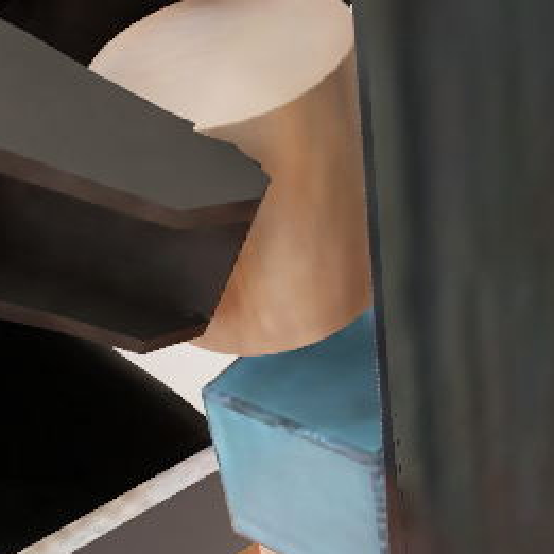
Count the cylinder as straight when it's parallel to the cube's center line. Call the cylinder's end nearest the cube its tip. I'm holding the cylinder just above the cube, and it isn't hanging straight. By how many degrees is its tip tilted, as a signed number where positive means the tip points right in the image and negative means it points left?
3°

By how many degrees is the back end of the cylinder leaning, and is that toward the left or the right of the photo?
3°, toward the left.

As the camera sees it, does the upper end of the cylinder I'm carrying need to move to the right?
Yes

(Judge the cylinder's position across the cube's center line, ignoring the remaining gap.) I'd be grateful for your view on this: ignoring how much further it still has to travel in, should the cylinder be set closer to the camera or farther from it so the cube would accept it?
farther

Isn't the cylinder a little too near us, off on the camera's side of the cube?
Yes

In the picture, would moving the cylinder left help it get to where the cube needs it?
No

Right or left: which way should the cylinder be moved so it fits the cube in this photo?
right

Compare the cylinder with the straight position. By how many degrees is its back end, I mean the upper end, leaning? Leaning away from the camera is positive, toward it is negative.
-5°

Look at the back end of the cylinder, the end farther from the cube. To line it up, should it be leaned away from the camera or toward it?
Away
